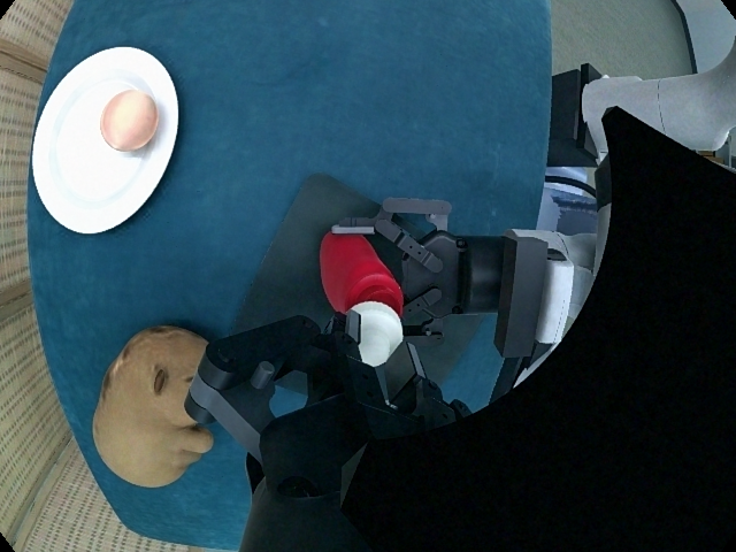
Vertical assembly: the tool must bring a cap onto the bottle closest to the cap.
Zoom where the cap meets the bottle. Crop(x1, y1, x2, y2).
crop(310, 270, 440, 400)
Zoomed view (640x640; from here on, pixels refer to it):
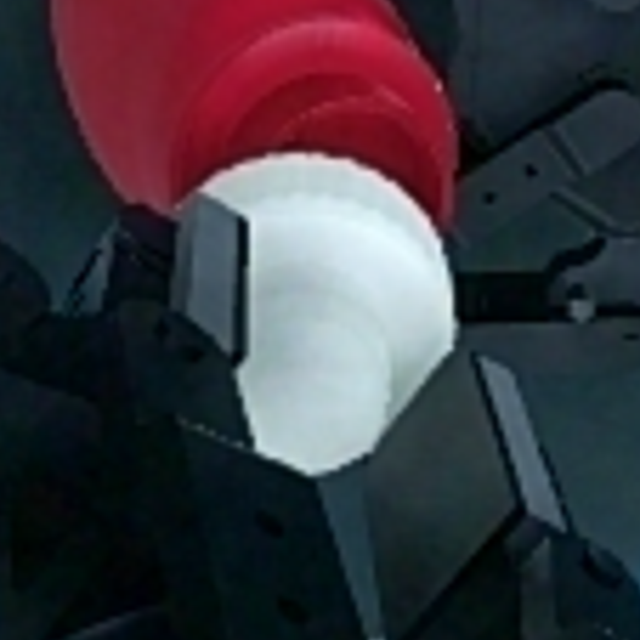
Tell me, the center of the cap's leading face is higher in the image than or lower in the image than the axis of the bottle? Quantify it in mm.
Lower, 8.1 mm
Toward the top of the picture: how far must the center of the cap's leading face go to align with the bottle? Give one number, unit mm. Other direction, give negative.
8.1
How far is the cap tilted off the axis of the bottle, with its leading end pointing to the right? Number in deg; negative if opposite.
15
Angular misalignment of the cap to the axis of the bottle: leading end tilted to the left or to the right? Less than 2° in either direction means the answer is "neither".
Right
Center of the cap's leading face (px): (297, 293)
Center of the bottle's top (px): (349, 206)
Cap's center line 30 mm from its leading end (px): (303, 413)
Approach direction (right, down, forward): [-0.27, -0.26, 0.93]
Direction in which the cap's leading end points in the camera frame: [-0.01, -0.28, 0.96]
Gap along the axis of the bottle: 7.5 mm
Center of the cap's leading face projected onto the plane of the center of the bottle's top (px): (281, 269)
